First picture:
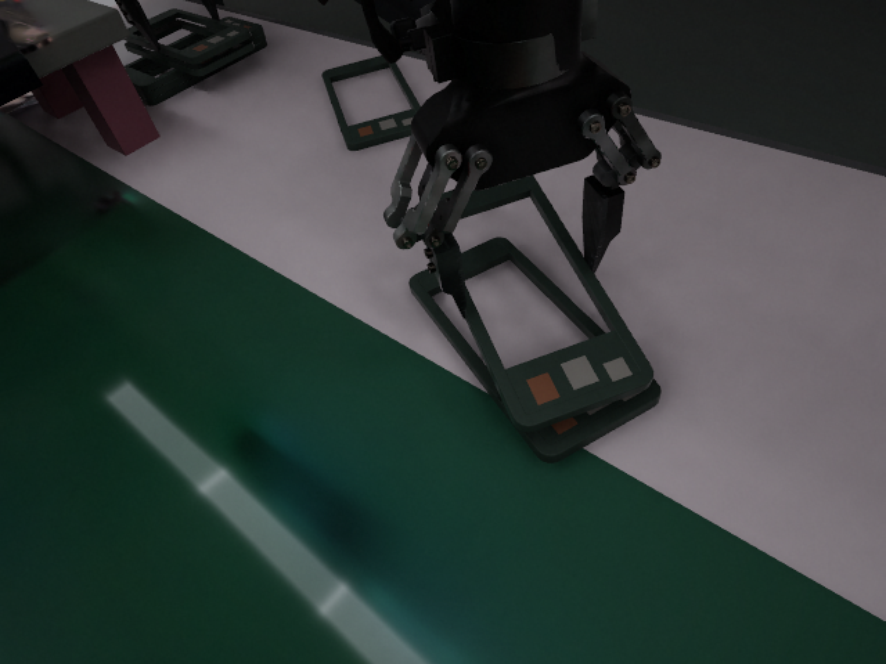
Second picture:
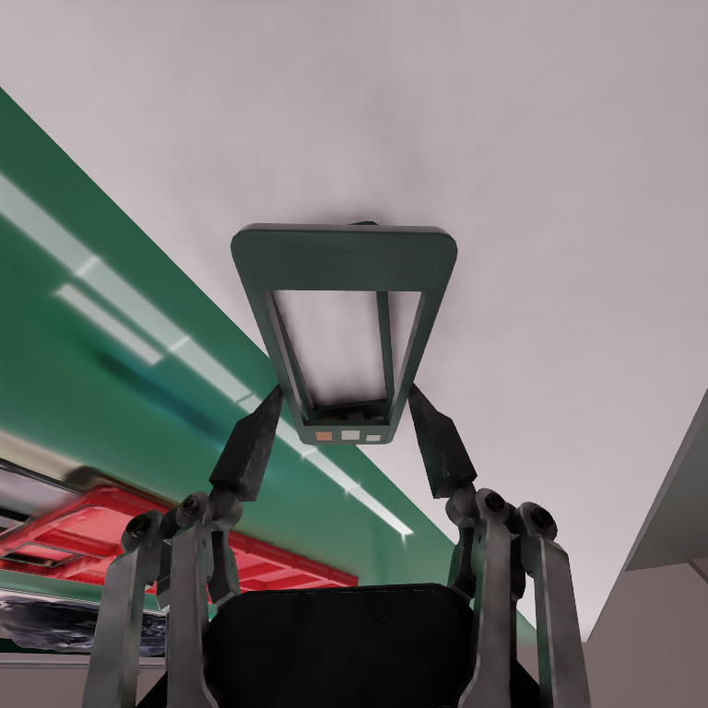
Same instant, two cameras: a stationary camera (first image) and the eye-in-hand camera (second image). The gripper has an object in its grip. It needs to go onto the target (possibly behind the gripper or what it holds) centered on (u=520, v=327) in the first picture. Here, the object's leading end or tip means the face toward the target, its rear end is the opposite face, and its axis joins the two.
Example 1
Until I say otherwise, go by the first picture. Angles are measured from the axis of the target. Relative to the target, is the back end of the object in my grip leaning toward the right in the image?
Yes

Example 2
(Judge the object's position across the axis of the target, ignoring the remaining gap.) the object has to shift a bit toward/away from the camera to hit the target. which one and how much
toward, 7.6 mm

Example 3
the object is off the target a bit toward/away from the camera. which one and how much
away, 7.6 mm

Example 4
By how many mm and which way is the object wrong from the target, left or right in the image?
3.1 mm right

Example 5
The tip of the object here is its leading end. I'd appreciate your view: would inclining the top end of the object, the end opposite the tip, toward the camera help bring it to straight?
No

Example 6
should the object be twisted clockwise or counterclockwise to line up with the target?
counterclockwise

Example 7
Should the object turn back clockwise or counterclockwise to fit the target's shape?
counterclockwise

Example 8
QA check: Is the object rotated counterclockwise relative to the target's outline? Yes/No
No
